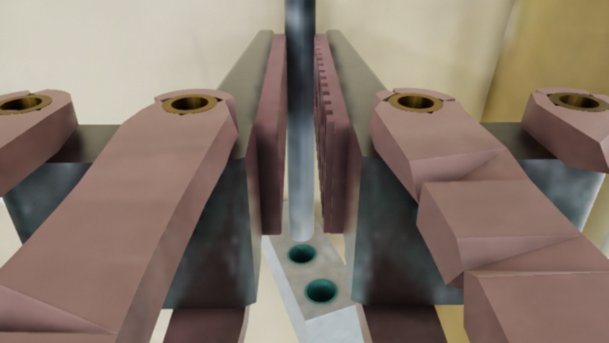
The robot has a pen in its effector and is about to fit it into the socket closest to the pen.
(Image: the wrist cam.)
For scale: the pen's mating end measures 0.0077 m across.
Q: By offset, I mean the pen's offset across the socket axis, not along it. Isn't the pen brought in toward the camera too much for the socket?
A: Yes
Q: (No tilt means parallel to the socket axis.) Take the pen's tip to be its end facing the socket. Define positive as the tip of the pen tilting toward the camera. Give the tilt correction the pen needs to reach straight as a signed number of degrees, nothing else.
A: -4
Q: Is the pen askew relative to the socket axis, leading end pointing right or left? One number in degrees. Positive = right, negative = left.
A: -4
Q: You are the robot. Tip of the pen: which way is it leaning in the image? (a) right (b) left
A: b
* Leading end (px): (301, 236)
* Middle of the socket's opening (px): (301, 254)
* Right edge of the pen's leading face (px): (313, 235)
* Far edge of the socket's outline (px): (301, 245)
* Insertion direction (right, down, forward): [0.06, 0.86, 0.50]
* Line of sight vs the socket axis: 49 degrees
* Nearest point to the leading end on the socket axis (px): (299, 229)
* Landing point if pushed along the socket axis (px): (303, 260)
